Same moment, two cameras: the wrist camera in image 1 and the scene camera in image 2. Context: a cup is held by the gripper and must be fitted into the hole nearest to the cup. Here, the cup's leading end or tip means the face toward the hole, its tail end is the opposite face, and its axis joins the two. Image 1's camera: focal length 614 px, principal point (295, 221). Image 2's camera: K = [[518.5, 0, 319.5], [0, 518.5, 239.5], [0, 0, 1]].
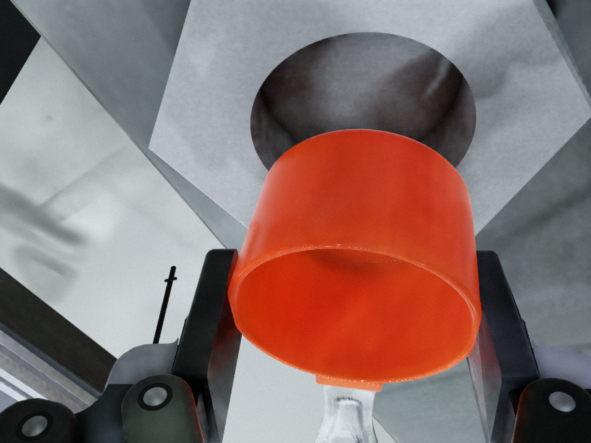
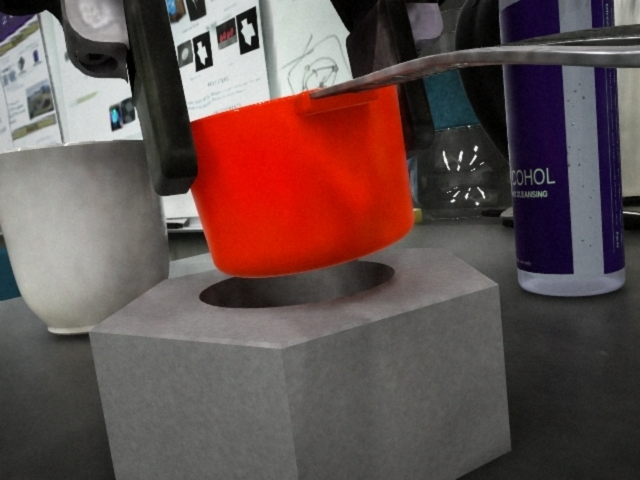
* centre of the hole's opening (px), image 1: (361, 131)
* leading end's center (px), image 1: (364, 202)
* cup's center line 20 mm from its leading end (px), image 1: (357, 266)
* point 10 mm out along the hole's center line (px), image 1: (362, 159)
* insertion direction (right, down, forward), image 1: [0.05, -0.74, 0.67]
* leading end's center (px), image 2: (316, 248)
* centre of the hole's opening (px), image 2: (297, 280)
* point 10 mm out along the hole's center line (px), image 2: (293, 245)
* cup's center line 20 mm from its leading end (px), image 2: (298, 169)
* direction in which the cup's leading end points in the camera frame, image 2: [0.21, 0.96, 0.19]
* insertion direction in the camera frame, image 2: [0.12, 0.98, 0.13]
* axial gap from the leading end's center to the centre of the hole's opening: 10.3 mm
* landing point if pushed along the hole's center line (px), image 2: (320, 287)
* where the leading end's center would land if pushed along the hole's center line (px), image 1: (363, 173)

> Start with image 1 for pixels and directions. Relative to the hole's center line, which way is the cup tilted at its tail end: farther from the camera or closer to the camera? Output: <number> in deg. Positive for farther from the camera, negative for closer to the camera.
1

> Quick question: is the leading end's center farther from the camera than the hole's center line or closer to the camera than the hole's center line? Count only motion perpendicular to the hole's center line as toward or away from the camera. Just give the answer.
farther

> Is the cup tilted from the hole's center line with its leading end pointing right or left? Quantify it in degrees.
7 degrees right

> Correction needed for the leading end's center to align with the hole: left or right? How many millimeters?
0.2 mm left

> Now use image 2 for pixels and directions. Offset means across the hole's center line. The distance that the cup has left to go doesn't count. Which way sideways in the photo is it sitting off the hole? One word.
right

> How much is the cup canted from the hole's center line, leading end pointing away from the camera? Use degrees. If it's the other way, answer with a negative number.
3

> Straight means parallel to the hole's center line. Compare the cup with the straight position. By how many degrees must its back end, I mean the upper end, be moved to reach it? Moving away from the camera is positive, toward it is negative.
+3°
